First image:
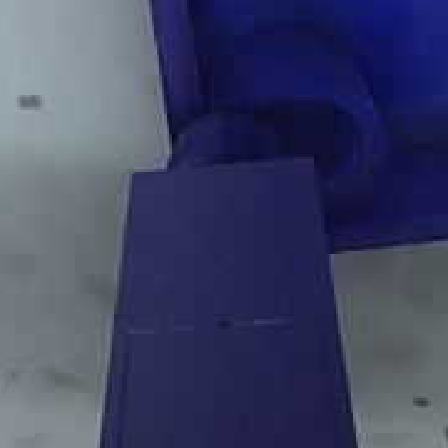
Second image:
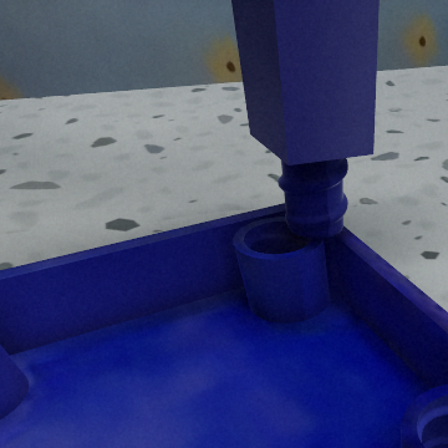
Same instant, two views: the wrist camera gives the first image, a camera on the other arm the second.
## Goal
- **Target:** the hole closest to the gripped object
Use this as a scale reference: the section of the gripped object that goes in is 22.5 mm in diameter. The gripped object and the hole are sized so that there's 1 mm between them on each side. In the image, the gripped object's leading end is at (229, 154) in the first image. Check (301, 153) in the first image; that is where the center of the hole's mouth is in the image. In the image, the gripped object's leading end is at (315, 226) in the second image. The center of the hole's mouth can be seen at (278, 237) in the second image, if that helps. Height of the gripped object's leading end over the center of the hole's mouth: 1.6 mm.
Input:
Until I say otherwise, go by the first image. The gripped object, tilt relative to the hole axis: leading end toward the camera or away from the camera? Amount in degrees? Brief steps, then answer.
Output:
If it were straight, the gripped object would be seen about 34° from end-on
It's seen about 33° from end-on
Its back end leans 34 - 33 = 1° toward the camera, so its leading end points away from the camera
So: Away, 1°
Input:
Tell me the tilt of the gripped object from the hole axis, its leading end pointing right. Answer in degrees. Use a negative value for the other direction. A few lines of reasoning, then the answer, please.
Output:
Leading end at (229, 154)
50 mm back along its center line: (234, 343)
If it were straight, that would be at (255, 343)
The difference has a component of 20.5 px left
At about 6.74 px/mm, that's 20.5 / 6.74 = 3.0 mm
Its back end leans asin(3.0 / 50) = 3° that way, so its leading end points right
So: 3
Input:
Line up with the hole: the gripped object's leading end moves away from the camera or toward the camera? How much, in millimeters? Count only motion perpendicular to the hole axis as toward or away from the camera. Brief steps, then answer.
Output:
The first image: leading end at (229, 154), hole at (301, 153)
The second image: leading end at (315, 226), hole at (278, 237)
Let g be the gap along the axis, d the offset away from the first image's camera, and s the offset to the right in the first image
s ≈ -13.6 mm
In the first image it looks -2.8 mm out along the axis: 0.57 g + 0.82 d + 0.05 s = -2.8
In the second image it looks 2.3 mm out along the axis: 0.91 g + 0.38 d - 0.17 s = 2.3
Solving: g = 1.5 mm, d = -3.6 mm
So: Away, 3.6 mm
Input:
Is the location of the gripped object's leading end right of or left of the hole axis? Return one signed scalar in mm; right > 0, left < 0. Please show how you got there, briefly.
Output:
Leading end at (229, 154), hole at (301, 153)
Gap along the axis ≈ 1.6 mm
Pushed straight in, it lands at (228, 149)
Its miss has a component of 70.6 px left
Scale that way ≈ 5.18 px/mm
Offset = 70.6 / 5.18 = 13.6 mm
So: -13.6
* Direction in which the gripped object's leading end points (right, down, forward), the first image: [0.03, -0.40, 0.92]
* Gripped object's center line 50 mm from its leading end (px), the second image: (305, 41)
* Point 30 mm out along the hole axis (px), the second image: (261, 138)
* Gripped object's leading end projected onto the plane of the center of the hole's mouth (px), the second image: (315, 230)
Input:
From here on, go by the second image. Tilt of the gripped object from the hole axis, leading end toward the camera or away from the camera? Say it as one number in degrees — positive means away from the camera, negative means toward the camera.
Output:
-1
